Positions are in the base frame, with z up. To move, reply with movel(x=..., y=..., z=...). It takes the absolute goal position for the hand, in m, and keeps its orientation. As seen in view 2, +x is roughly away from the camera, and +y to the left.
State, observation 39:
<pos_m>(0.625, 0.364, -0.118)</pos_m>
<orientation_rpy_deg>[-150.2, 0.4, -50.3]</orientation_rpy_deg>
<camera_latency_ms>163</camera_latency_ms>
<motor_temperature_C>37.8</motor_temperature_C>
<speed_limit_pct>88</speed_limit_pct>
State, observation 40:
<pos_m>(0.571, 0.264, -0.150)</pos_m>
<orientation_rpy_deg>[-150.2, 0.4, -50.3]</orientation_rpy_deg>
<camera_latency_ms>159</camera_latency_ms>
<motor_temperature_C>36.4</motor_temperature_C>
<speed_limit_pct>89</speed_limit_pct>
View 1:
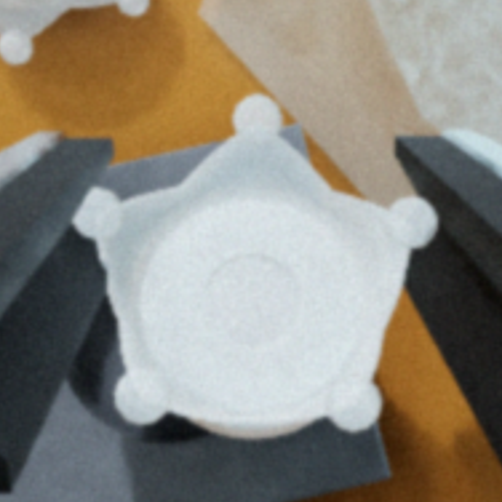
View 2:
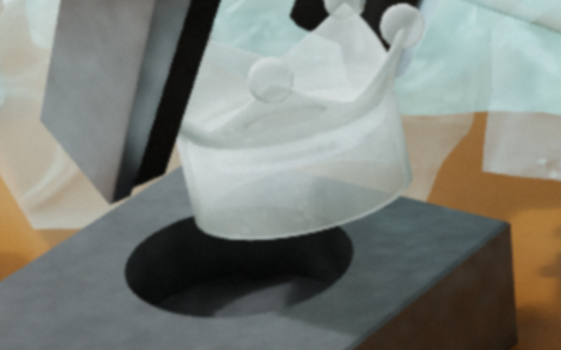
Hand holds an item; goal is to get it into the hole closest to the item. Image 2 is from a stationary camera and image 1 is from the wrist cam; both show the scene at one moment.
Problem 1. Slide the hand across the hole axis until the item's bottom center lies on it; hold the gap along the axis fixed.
movel(x=0.561, y=0.276, z=-0.150)
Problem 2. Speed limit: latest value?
89%
